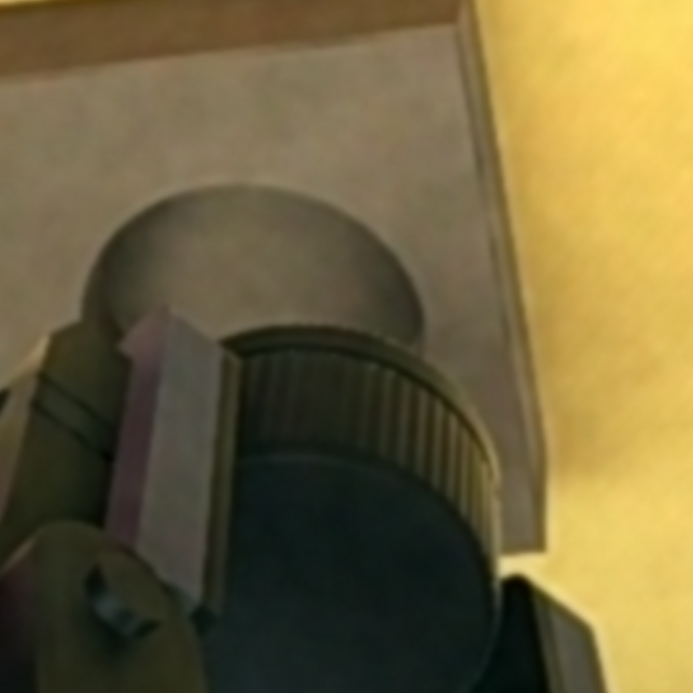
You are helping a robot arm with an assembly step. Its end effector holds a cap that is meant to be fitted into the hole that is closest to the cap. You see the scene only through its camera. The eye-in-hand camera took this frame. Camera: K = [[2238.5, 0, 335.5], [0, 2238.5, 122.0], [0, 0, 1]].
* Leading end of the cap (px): (309, 481)
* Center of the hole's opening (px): (252, 333)
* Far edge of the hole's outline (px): (227, 470)
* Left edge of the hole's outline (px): (81, 301)
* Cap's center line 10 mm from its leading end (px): (301, 558)
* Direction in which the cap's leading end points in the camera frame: [0.05, -0.44, 0.90]
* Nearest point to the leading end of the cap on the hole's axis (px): (209, 531)
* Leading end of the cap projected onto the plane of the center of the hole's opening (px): (341, 287)
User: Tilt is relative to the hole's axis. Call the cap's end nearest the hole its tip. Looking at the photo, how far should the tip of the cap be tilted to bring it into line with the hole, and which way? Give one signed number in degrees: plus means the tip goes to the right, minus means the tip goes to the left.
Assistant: 2°
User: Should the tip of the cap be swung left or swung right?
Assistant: It should be swung right.
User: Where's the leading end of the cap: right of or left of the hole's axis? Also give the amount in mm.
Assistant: 7.2 mm right
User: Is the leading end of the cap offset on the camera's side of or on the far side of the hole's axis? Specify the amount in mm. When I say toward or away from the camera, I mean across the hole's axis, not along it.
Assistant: 7.0 mm to the camera's side
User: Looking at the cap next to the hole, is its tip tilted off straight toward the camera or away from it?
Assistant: Its tip is tilted off away from the camera.
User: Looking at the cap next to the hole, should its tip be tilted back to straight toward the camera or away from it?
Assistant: Its tip should be tilted back toward the camera.
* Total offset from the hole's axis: 10.0 mm
